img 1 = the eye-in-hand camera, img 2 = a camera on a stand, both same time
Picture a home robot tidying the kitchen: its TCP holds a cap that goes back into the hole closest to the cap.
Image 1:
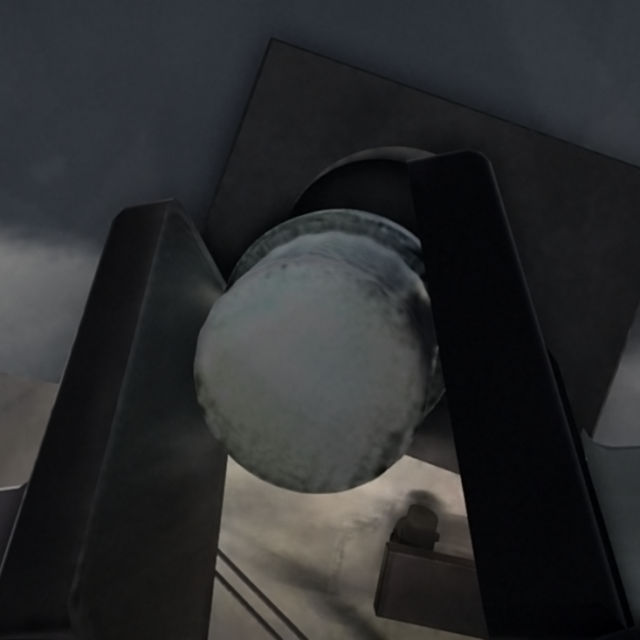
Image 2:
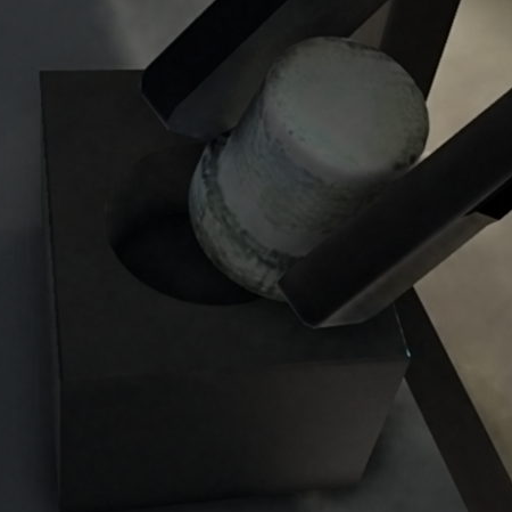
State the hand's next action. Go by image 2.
Tilt the cap's back end 10° left and 7° farther from the camera, pivoting on its leading end. Move the cap 9 mm left and 1 mm farther from the camera. Then slide it straight in.
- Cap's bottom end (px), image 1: (341, 318)
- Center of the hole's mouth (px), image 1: (393, 261)
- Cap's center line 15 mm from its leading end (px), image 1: (323, 350)
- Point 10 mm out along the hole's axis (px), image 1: (408, 265)
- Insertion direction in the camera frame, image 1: [0.03, 0.01, 1.00]
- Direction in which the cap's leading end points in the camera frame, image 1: [0.23, -0.06, 0.97]
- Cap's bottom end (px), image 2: (283, 215)
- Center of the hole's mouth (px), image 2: (210, 219)
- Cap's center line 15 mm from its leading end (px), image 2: (322, 150)
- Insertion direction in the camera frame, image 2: [-0.15, 0.66, 0.74]
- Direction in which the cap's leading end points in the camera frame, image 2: [-0.30, 0.52, 0.80]
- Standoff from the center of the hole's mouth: 5 mm
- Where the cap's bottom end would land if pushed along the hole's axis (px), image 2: (277, 240)
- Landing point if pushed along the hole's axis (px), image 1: (338, 313)
